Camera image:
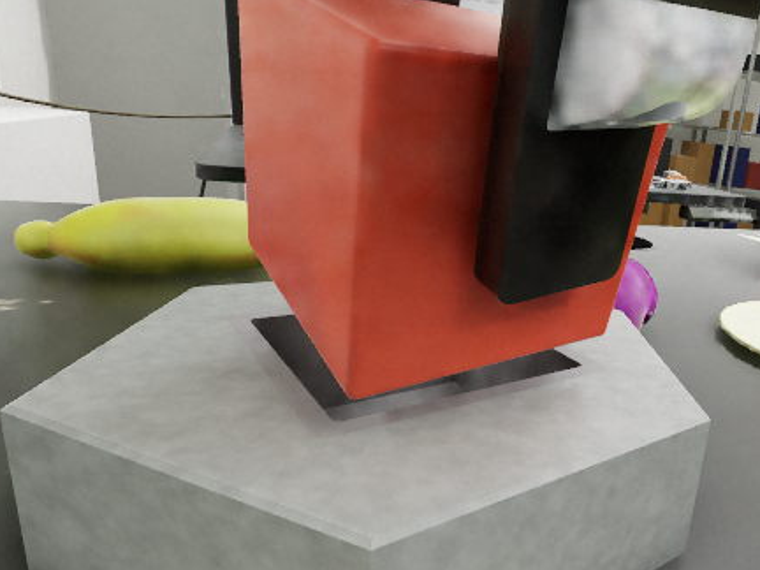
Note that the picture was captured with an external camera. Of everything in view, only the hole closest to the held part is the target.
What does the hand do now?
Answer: Tilt the held part's back end 4° left and 14° to the far side, pivoting on its leading end. Shift the held part 2.2 mm left and 10.4 mm to the far side. Then guide it straight in.
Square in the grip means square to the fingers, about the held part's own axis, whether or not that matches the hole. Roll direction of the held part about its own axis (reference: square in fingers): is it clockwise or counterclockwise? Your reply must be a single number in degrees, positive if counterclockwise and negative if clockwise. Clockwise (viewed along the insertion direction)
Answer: 0
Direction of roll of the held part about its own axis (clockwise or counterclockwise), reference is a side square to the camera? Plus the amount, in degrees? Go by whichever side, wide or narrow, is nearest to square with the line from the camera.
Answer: 30° counterclockwise
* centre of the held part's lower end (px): (428, 291)
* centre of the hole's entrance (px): (414, 342)
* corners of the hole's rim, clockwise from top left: (248, 319), (459, 296), (584, 365), (334, 422)
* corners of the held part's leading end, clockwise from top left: (246, 244), (473, 226), (606, 337), (349, 405)
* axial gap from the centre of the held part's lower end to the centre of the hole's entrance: 13.8 mm
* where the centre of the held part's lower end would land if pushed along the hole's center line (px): (425, 362)
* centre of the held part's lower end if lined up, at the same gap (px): (416, 275)
